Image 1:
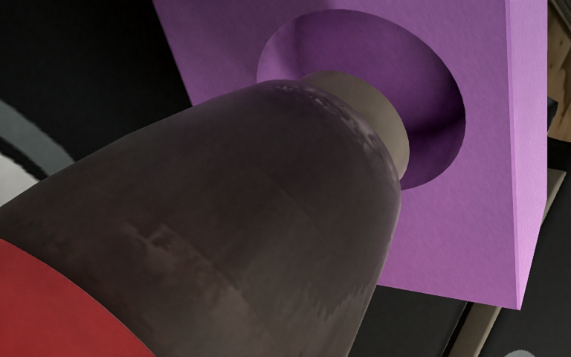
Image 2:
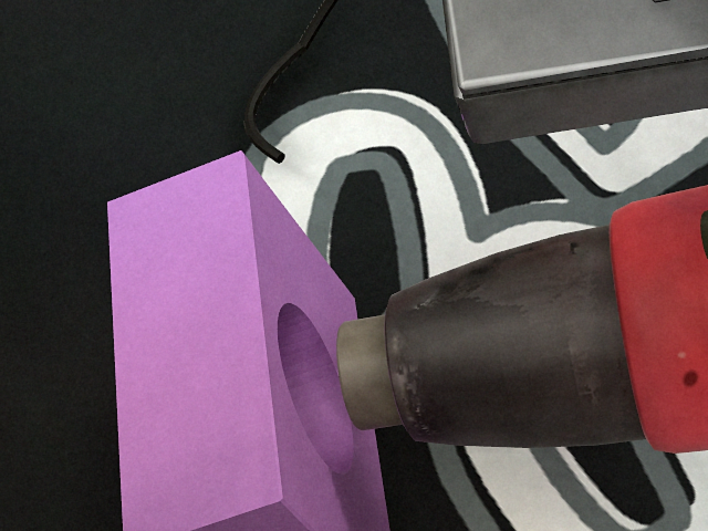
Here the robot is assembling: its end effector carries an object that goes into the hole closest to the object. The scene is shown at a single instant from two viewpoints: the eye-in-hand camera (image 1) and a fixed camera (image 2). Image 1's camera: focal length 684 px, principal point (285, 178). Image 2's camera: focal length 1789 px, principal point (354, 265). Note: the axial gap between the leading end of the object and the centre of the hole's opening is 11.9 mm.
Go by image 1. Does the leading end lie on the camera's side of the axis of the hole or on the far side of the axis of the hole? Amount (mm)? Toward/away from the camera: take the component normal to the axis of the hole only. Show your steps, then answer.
Image 1: leading end at (345, 133), hole at (355, 108)
Image 2: leading end at (351, 376), hole at (316, 387)
Let g be the gap along the axis, d the offset away from image 1's camera, and s the offset to the right in image 1
s ≈ 0.9 mm
In image 1 it looks 5.8 mm out along the axis: 0.67 g + 0.75 d = 5.8
In image 2 it looks 10.6 mm out along the axis: 0.96 g + 0.27 d - 0.1 s = 10.6
Solving: g = 12.0 mm, d = -3.0 mm
So: camera's side, 3.0 mm
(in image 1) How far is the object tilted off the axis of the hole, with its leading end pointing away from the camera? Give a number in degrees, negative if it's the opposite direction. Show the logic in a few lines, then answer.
If it were straight, the object would be seen about 44° from end-on
It's seen about 43° from end-on
Its rear end leans 44 - 43 = 1° towards the camera, so its leading end points away from the camera
So: 1
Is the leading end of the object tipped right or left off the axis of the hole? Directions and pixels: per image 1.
right
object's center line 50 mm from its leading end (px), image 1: (210, 271)
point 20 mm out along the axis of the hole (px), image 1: (324, 161)
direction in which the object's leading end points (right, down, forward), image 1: [0.54, -0.54, 0.65]
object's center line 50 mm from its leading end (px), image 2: (520, 348)
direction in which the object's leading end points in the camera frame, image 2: [-0.96, 0.17, 0.21]
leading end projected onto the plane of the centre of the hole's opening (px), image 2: (313, 389)
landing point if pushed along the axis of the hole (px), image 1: (363, 102)
